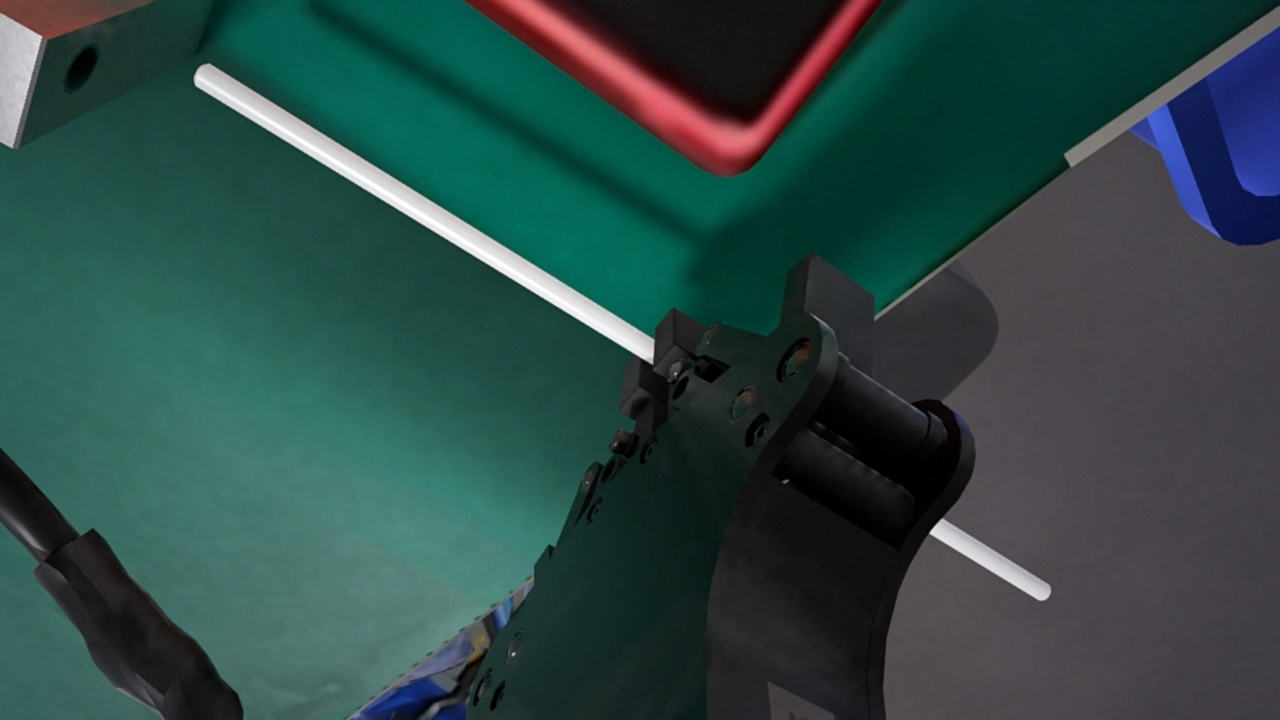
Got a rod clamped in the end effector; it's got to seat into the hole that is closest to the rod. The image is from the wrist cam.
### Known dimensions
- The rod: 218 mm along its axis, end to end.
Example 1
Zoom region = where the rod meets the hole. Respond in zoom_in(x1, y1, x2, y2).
zoom_in(0, 0, 410, 410)
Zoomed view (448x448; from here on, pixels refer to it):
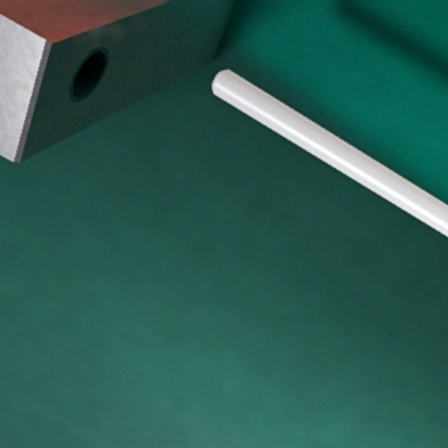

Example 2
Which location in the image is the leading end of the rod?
(218, 79)

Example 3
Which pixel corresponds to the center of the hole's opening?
(89, 74)

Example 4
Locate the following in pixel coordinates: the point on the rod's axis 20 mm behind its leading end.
(333, 150)

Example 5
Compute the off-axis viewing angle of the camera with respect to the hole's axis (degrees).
70

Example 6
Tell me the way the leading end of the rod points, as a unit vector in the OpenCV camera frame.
[-0.82, -0.50, -0.27]

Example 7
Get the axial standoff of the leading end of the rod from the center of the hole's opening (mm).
10.3

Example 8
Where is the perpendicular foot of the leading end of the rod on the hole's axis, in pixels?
(163, 116)

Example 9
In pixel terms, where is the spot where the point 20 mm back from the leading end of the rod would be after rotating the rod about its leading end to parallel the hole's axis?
(335, 149)

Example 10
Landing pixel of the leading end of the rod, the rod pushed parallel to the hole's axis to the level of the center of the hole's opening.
(153, 41)

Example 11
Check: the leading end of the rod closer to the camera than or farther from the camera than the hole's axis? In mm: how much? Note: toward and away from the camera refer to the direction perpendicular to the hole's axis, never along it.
14.2 mm farther

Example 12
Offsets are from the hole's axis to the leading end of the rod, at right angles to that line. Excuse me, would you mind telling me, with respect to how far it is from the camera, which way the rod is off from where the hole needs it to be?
Too far from the camera

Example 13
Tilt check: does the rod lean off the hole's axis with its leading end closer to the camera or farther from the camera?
farther

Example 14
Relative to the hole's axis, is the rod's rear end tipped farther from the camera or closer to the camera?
closer

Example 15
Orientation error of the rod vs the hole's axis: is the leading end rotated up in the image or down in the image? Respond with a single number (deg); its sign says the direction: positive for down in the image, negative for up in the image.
-1

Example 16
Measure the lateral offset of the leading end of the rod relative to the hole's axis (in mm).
16.9
